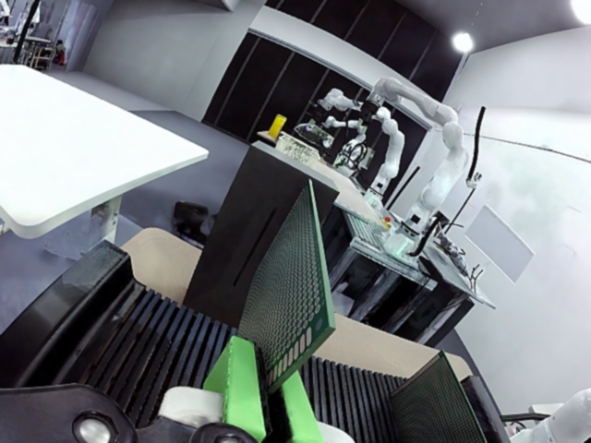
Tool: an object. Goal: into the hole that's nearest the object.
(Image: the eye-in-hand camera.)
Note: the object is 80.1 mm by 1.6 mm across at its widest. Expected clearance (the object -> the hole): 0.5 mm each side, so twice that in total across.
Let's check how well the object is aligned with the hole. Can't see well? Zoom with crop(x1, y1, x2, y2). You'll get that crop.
crop(150, 140, 440, 430)
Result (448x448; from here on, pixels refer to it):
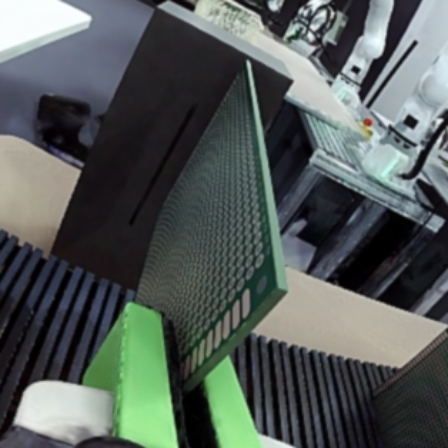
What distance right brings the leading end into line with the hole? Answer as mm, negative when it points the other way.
-15.1
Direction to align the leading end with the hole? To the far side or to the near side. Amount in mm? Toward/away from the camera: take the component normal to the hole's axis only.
far side, 30.9 mm
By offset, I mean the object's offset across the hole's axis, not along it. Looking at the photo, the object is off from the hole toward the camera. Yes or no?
Yes
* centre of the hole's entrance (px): [159, 169]
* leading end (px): [200, 142]
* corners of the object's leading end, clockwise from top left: [246, 59], [249, 61], [162, 212], [159, 210]
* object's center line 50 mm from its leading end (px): [188, 208]
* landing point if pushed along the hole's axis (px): [203, 121]
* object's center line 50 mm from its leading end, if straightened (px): [190, 210]
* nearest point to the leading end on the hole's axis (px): [152, 194]
